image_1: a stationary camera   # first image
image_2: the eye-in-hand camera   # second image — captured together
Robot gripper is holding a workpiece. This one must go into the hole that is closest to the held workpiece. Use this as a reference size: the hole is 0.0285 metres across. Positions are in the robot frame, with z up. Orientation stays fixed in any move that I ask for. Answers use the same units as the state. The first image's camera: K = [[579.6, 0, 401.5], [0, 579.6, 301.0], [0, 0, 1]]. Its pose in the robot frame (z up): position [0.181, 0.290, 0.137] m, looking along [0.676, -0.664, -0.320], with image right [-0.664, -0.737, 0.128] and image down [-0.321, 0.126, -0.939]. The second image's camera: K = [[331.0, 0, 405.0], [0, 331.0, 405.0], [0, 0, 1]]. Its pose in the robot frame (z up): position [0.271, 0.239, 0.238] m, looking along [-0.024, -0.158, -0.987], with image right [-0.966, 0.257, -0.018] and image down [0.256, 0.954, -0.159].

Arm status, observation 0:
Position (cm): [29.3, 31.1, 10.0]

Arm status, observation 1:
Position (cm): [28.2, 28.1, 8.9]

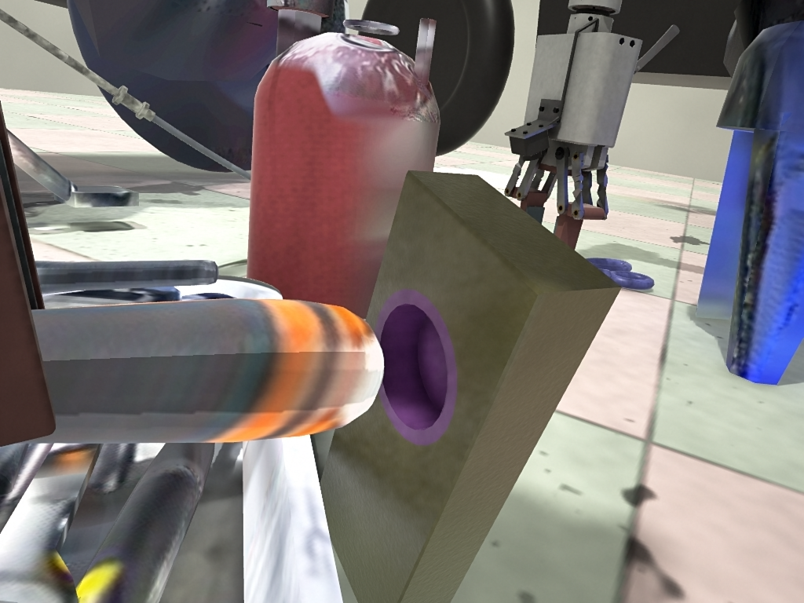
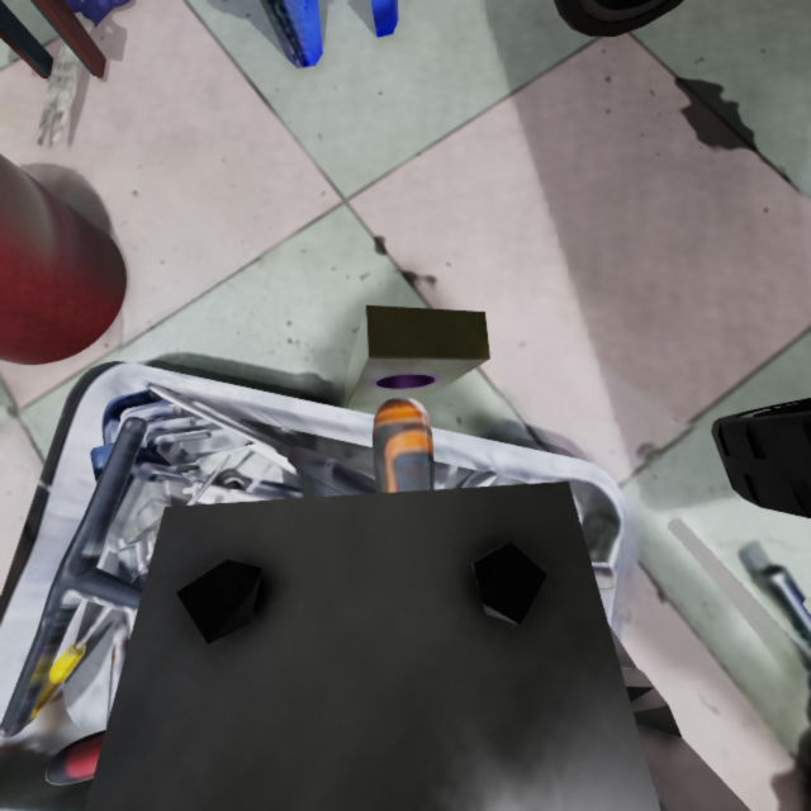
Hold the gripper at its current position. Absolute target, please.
[28.2, 28.1, 8.9]
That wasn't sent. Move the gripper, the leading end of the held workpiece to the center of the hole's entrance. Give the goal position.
[27.7, 27.3, 8.9]
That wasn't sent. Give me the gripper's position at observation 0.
[29.3, 31.1, 10.0]
